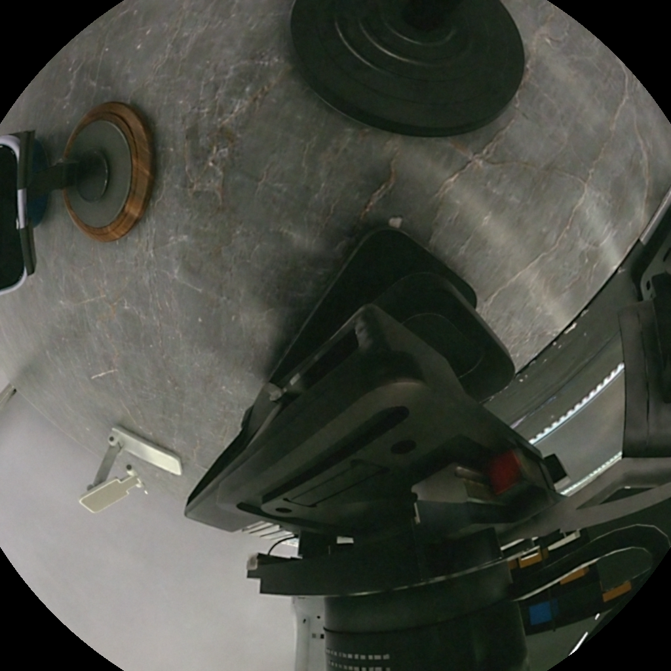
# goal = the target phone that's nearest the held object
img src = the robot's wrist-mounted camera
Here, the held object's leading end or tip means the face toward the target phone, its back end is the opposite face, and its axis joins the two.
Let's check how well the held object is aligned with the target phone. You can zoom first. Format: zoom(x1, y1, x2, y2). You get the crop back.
zoom(180, 50, 570, 440)
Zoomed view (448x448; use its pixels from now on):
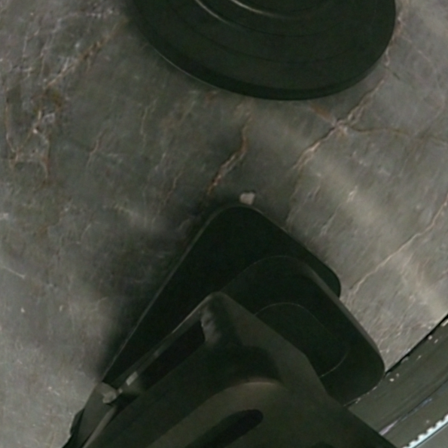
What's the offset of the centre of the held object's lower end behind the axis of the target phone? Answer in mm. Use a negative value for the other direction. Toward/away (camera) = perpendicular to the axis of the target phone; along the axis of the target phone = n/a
1
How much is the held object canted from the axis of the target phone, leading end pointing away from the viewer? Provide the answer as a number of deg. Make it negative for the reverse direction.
-8.1
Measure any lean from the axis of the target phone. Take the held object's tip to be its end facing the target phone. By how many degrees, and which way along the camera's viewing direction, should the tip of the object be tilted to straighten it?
8.1° away from the camera
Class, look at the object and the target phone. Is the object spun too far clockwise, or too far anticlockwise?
clockwise
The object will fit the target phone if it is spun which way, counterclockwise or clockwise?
counterclockwise
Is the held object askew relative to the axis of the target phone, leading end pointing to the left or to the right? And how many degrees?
2.8 degrees right
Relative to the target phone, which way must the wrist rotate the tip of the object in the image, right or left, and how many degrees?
Left, 2.8 degrees
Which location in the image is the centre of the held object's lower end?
[202, 400]
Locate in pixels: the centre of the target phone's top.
[203, 358]
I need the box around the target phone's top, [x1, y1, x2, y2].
[89, 198, 351, 445]
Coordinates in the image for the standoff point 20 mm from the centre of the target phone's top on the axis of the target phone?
[203, 385]
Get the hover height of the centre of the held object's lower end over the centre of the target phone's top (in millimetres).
29
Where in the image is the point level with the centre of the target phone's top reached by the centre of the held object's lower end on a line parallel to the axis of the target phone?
[202, 359]
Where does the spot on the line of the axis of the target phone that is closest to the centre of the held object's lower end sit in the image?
[203, 399]
